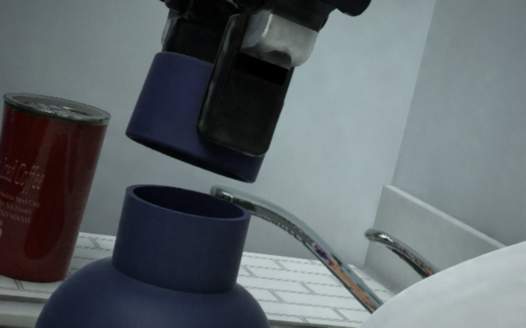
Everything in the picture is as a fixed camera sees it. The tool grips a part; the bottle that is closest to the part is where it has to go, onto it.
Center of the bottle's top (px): (188,201)
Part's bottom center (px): (189,160)
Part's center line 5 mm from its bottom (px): (195,144)
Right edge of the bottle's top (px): (251,215)
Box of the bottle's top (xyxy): [125, 184, 251, 220]
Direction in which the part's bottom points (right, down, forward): [-0.35, 0.93, -0.08]
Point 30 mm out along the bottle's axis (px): (210,99)
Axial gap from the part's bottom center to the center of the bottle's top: 8.0 mm
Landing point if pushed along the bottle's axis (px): (183,185)
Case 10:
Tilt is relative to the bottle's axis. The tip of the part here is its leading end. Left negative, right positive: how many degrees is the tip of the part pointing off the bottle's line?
-9°
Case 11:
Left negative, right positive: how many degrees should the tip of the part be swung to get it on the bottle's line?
9°
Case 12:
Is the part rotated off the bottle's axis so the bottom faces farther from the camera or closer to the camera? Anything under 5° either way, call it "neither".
Closer
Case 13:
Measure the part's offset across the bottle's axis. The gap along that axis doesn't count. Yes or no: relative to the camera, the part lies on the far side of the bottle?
Yes
